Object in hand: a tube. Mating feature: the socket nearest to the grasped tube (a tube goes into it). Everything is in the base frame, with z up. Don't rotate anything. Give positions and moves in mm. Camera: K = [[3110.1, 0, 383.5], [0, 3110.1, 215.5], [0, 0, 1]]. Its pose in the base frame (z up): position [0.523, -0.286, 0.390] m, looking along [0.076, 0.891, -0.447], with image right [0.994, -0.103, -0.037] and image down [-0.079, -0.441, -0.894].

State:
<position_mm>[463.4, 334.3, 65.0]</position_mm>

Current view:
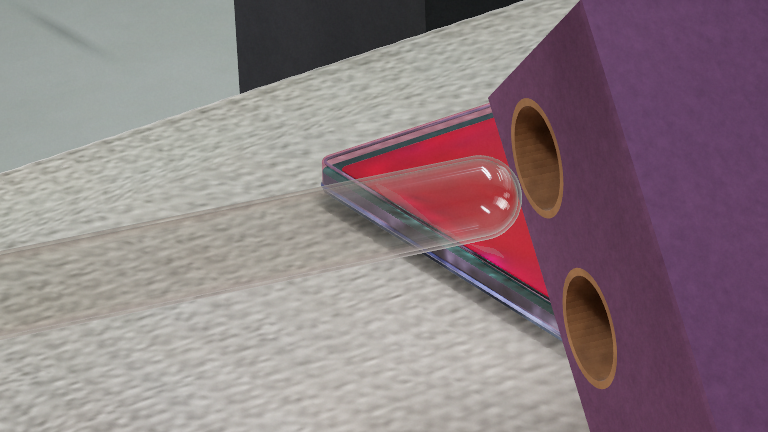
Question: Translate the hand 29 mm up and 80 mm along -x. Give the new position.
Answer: [383.4, 334.3, 94.0]

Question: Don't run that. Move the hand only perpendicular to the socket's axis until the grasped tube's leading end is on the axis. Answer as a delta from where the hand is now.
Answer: [-1.2, 4.1, 4.9]
